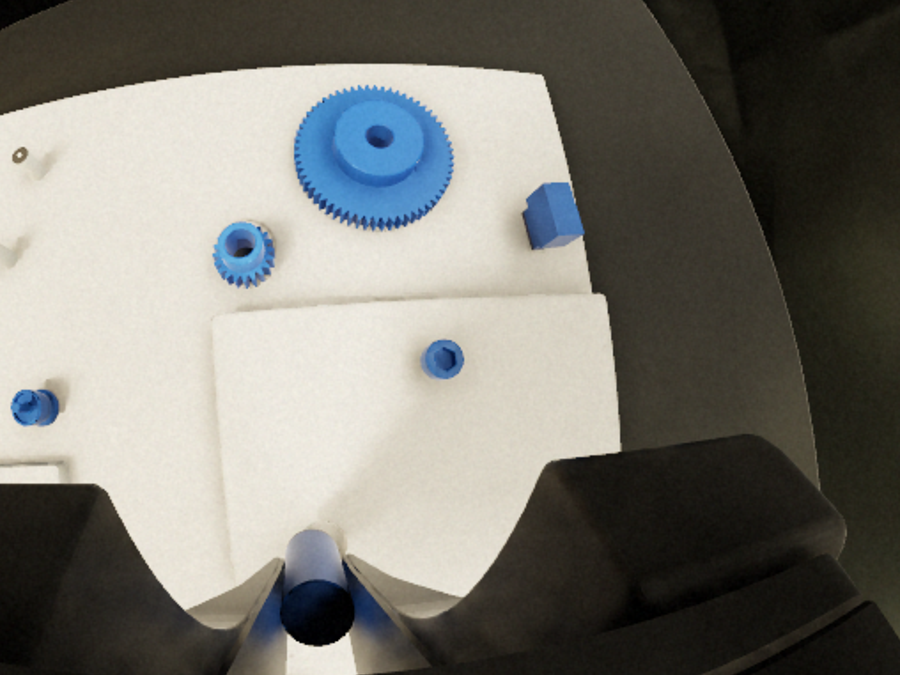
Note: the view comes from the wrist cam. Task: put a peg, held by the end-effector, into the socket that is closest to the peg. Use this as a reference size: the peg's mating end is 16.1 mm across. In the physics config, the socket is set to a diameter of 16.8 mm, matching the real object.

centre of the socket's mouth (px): [322, 545]
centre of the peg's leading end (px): [311, 553]
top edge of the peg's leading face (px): [311, 528]
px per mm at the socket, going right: 2.9
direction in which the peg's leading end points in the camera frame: [-0.05, 0.05, 1.00]
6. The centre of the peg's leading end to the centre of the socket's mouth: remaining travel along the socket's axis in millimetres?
Hard to tell from nearly end-on: roughly 2 to 21 mm. A side view would settle it.
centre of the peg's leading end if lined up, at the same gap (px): [325, 560]
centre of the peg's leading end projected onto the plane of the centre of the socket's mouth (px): [310, 539]
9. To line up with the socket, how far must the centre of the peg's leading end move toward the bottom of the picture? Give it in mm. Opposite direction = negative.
+2.1
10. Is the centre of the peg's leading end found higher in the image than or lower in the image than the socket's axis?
higher
